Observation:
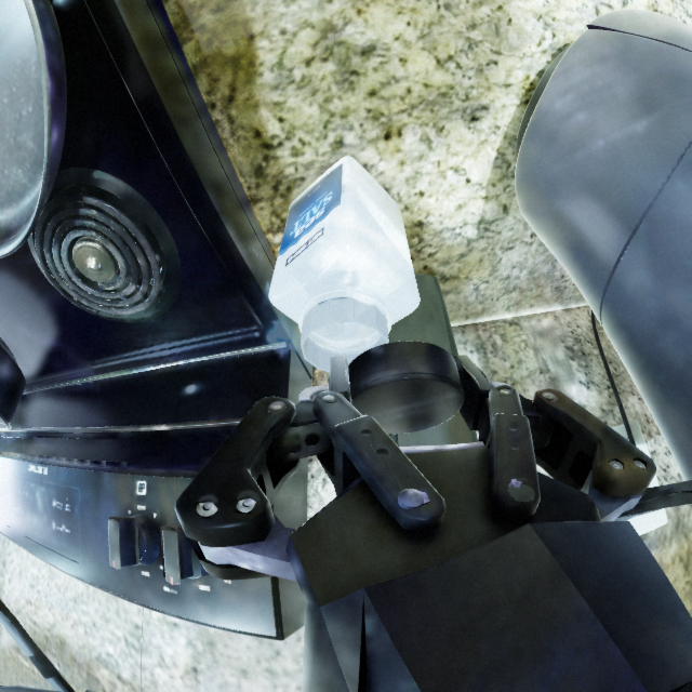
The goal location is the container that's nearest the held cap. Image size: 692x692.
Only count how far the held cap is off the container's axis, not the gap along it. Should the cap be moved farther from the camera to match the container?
Yes
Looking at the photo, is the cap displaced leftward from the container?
No
